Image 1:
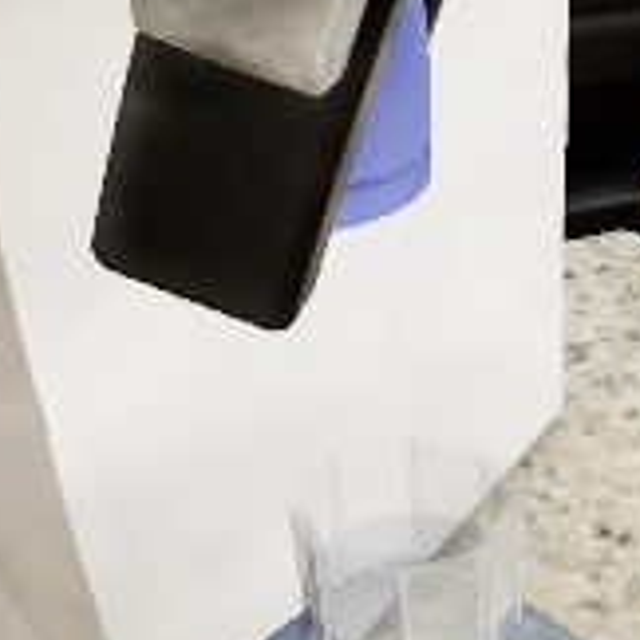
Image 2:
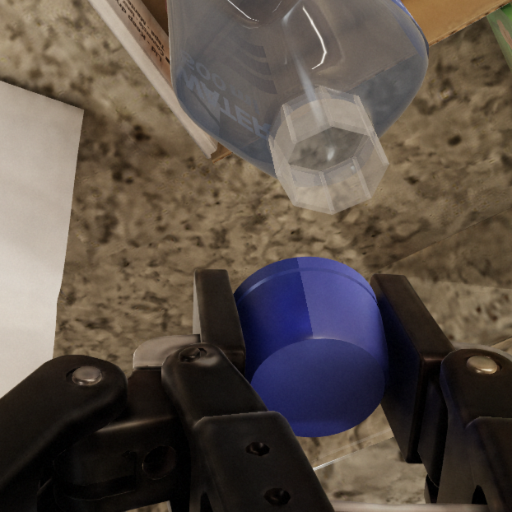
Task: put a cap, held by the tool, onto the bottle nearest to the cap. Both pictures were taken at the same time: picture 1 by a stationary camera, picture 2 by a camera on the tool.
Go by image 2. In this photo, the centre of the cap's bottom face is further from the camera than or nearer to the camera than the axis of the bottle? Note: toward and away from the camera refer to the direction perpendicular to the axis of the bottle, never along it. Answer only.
Further
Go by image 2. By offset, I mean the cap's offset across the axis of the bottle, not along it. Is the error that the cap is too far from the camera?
Yes
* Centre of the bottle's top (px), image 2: (332, 169)
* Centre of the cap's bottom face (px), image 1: (283, 175)
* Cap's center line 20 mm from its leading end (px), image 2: (315, 384)
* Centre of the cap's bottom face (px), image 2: (300, 315)
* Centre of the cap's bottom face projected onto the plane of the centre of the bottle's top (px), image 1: (303, 437)
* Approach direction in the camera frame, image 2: [0.00, -0.57, 0.82]
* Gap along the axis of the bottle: 34 mm
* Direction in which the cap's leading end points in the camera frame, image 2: [0.01, -0.51, 0.86]
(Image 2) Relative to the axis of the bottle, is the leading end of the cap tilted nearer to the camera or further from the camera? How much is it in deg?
Further, 4 degrees
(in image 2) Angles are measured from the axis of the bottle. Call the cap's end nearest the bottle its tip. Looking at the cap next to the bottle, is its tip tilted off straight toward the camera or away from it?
Its tip is tilted off away from the camera.
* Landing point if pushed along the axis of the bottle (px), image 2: (281, 218)
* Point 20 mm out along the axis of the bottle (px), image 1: (399, 348)
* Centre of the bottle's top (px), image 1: (406, 501)
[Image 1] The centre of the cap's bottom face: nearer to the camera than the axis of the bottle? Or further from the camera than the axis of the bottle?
Further
